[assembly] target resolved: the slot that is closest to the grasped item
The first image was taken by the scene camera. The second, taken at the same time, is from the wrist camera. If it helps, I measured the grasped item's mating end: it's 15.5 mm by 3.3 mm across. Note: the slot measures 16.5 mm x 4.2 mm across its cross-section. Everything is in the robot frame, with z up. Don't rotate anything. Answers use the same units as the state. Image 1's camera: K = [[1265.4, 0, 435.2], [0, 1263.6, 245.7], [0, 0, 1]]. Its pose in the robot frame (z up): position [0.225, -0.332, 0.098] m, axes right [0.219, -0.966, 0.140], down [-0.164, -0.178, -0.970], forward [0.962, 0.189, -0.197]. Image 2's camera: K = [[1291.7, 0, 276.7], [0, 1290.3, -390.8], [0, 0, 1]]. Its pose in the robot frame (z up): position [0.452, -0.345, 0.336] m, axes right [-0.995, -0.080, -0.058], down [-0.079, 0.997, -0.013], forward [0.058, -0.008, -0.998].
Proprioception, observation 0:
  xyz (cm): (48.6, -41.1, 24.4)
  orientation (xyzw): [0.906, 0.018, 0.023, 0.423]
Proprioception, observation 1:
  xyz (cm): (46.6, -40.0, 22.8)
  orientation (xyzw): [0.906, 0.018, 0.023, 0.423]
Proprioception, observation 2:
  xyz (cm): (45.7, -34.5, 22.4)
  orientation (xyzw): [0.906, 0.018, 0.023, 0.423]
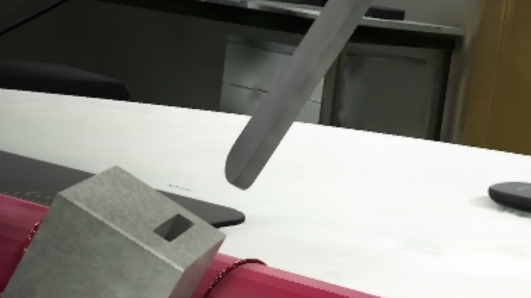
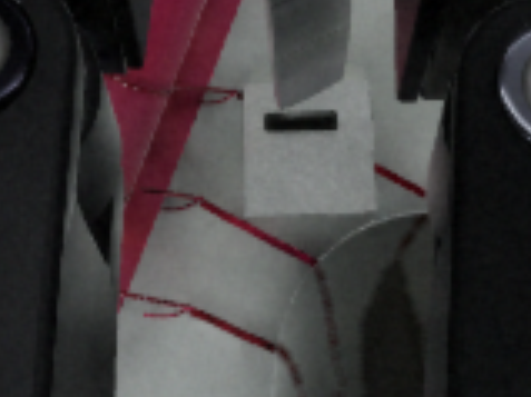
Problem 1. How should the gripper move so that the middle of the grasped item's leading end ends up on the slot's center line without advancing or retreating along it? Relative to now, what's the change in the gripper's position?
(0.1, 0.5, 0.2)

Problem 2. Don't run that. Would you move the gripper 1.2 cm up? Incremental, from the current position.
(0.0, 0.0, 1.2)

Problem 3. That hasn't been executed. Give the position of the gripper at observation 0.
(48.6, -41.1, 24.4)

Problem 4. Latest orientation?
[0.906, 0.018, 0.023, 0.423]
